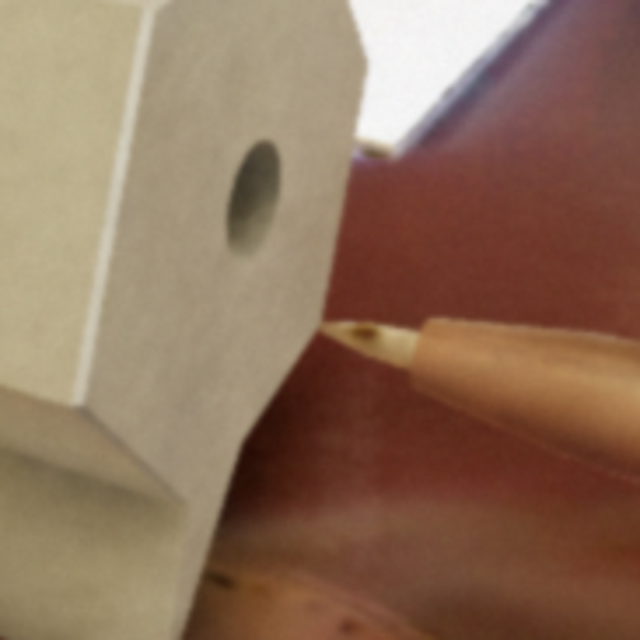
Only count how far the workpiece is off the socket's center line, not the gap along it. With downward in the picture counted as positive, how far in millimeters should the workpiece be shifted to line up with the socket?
-8.5 mm

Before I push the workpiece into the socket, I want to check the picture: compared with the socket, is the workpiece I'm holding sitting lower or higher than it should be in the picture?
lower
